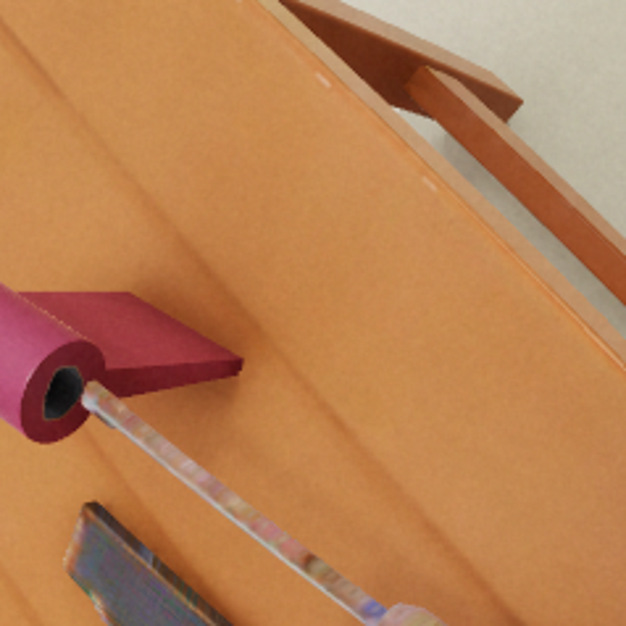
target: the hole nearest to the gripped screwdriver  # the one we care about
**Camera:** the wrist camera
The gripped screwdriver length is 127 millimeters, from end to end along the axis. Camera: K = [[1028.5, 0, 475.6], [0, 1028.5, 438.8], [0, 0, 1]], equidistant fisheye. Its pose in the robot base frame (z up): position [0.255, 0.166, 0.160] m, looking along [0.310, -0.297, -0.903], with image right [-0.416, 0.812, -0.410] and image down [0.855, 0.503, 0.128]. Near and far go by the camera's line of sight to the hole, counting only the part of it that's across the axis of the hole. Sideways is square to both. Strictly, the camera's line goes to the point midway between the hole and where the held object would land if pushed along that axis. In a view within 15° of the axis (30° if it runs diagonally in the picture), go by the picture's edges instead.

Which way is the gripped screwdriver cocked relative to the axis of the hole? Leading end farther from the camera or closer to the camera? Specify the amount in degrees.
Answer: closer, 3 degrees
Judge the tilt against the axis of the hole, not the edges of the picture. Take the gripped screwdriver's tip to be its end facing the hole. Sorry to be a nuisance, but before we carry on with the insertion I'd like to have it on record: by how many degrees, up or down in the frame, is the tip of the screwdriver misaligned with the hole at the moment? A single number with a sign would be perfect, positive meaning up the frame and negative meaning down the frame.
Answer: +4°
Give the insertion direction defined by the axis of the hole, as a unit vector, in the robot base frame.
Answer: [0.05, -1.00, 0.00]
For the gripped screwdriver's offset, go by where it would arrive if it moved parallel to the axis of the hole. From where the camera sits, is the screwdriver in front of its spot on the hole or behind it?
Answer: behind
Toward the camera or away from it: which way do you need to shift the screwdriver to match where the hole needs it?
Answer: Toward
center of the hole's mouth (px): (64, 393)
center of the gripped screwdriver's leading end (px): (86, 391)
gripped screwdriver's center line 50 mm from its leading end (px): (278, 543)
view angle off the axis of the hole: 51 degrees
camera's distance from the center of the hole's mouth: 19.5 cm
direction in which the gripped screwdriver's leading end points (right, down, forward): [-0.80, -0.53, 0.28]
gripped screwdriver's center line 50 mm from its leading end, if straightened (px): (285, 523)
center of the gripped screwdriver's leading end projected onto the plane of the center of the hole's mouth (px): (84, 389)
